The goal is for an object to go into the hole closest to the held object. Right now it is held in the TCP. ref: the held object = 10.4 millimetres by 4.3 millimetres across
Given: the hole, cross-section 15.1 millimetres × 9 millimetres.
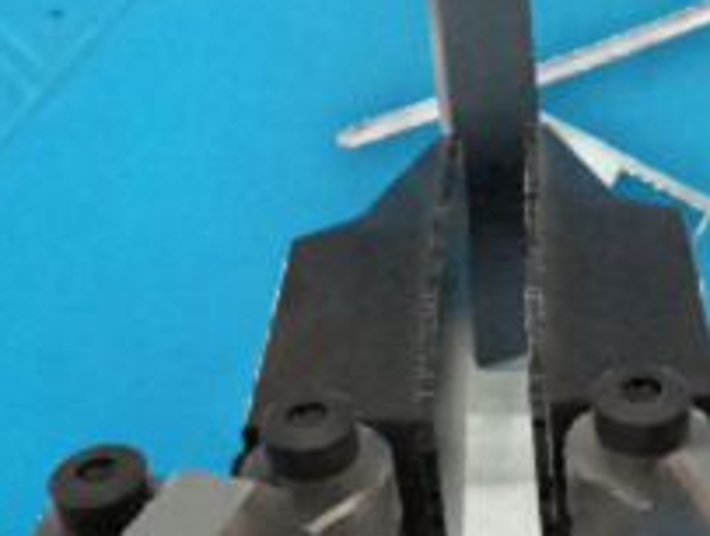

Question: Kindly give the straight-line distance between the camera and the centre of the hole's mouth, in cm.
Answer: 16.3 cm
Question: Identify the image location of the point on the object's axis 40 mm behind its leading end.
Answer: (478, 15)
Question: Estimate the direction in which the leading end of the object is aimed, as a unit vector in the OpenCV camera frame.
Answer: [0.11, 0.90, 0.43]
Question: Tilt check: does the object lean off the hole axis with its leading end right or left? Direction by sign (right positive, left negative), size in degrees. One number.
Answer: +3
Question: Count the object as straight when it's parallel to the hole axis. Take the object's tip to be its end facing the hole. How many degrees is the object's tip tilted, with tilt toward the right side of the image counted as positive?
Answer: 3°
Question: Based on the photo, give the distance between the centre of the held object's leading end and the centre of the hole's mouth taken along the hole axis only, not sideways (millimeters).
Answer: 2.4 mm
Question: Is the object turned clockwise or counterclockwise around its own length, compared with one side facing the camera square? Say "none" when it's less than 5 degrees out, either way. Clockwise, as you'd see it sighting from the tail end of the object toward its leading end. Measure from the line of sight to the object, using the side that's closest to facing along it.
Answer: counterclockwise
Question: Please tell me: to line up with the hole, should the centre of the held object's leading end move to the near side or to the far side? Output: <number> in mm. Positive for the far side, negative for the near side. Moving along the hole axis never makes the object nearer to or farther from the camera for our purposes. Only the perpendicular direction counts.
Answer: -4.9
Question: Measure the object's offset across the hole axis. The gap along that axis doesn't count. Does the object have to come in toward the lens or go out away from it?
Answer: in
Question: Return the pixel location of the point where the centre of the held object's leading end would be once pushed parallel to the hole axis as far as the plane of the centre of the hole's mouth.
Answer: (512, 368)
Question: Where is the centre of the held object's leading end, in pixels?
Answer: (512, 350)
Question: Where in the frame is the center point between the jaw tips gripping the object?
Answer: (496, 140)
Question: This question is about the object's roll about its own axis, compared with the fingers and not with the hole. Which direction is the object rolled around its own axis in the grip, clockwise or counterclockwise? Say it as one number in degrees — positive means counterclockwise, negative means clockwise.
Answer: +23
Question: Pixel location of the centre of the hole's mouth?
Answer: (490, 392)
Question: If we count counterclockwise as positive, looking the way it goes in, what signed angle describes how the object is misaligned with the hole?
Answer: 26°
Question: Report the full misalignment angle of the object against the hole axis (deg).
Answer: 3 degrees
